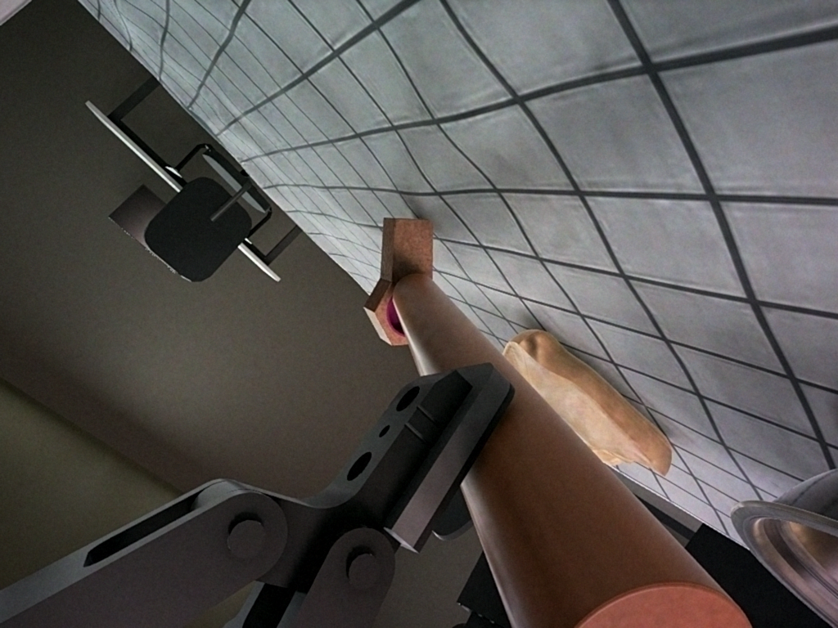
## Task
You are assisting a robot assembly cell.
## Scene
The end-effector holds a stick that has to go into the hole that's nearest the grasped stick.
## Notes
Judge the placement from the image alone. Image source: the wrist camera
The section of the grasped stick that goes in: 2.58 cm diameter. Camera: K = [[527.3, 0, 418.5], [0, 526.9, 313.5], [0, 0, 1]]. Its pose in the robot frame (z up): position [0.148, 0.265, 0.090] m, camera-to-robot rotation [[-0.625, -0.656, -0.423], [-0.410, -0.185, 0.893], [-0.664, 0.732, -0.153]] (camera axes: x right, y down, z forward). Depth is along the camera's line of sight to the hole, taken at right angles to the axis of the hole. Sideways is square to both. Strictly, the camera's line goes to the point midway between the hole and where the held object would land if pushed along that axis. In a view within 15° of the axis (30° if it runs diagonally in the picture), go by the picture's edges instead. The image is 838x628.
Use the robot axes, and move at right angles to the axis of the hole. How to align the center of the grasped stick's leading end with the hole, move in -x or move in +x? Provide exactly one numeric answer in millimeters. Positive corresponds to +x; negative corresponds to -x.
-7.3
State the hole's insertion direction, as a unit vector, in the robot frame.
[0.00, 1.00, 0.00]
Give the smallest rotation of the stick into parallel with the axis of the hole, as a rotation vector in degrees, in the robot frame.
[13, 0, -11]
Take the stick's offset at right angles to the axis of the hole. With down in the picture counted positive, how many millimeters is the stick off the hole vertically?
-8.5 mm
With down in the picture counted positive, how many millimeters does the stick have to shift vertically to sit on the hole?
8.5 mm
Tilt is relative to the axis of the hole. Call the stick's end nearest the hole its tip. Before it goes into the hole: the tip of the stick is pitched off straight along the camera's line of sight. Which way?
Away from the lens
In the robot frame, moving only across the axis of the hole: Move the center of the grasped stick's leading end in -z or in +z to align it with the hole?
+z
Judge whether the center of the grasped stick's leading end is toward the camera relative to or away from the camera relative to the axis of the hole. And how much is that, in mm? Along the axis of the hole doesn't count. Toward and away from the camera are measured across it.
toward, 4.5 mm
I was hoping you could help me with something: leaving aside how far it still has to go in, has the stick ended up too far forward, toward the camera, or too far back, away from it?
forward
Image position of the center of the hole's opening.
(411,311)
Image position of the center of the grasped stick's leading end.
(416,296)
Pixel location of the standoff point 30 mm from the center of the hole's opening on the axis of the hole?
(434,321)
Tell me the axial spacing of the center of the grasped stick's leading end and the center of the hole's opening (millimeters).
7.3 mm
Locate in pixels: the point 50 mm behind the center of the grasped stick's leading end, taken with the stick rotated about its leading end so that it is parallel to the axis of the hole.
(459,313)
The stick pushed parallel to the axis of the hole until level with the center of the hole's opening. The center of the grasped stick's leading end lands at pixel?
(410,294)
